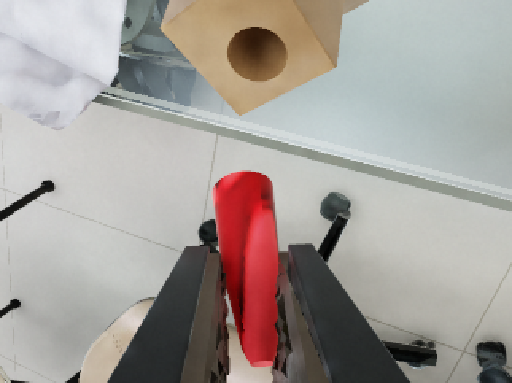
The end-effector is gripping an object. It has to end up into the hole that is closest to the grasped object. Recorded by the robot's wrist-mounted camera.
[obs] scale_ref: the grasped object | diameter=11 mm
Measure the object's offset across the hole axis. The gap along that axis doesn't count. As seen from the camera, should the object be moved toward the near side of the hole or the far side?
near

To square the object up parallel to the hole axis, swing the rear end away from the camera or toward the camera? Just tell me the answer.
Away

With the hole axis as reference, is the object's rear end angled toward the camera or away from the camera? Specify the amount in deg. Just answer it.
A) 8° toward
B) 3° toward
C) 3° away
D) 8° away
B
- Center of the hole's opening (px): (257, 56)
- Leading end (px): (242, 191)
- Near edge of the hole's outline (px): (262, 27)
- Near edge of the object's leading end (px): (247, 170)
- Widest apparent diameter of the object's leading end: 62 px
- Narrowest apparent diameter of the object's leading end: 39 px
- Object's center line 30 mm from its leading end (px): (260, 350)
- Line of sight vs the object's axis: 53°

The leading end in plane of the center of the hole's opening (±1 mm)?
No
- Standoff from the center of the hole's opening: 32.6 mm
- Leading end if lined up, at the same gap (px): (229, 185)
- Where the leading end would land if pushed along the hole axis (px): (268, 62)
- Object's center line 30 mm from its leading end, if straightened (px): (211, 349)
